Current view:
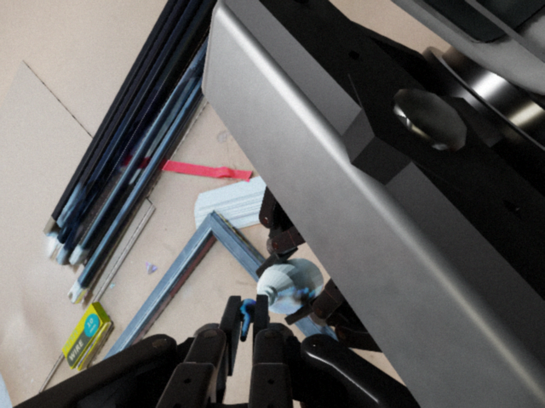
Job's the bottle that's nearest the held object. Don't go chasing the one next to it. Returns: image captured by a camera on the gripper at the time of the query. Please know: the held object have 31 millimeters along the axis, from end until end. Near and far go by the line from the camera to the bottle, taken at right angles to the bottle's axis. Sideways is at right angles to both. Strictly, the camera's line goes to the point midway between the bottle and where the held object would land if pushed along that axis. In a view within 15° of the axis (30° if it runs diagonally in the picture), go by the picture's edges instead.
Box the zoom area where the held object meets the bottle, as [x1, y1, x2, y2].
[190, 260, 290, 360]
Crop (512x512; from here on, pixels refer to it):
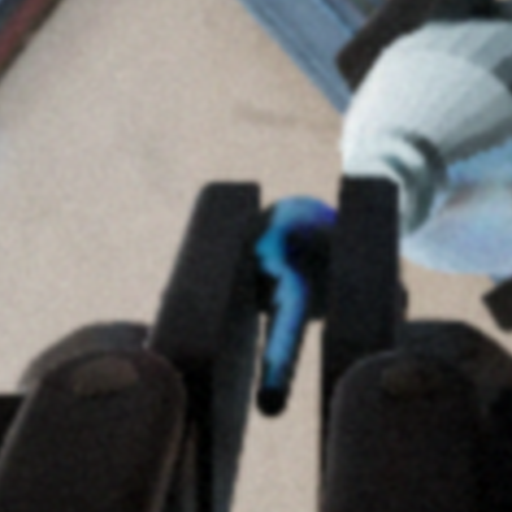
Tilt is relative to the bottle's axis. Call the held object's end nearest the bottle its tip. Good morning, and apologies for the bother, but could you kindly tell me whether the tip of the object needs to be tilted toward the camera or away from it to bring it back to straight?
Toward
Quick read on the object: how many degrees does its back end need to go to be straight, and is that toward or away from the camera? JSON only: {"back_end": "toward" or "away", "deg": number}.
{"back_end": "away", "deg": 18}
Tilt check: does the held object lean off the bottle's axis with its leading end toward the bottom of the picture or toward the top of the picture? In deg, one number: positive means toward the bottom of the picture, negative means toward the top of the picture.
-18
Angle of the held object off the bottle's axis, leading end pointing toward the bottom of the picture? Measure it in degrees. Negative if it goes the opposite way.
-18
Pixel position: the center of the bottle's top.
(372, 195)
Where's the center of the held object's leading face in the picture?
(299, 253)
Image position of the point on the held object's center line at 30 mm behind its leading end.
(268, 388)
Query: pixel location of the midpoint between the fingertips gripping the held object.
(299, 265)
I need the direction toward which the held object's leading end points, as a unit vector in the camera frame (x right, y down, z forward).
[0.01, -0.03, 1.00]
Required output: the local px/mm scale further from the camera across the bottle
7.1
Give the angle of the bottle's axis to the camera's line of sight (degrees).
29°
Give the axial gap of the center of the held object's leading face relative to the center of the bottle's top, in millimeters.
17.8 mm
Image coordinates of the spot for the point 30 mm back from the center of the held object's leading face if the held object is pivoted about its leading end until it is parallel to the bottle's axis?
(142, 339)
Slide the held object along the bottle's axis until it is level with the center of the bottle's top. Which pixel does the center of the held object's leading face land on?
(369, 214)
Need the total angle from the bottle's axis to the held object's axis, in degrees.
25°
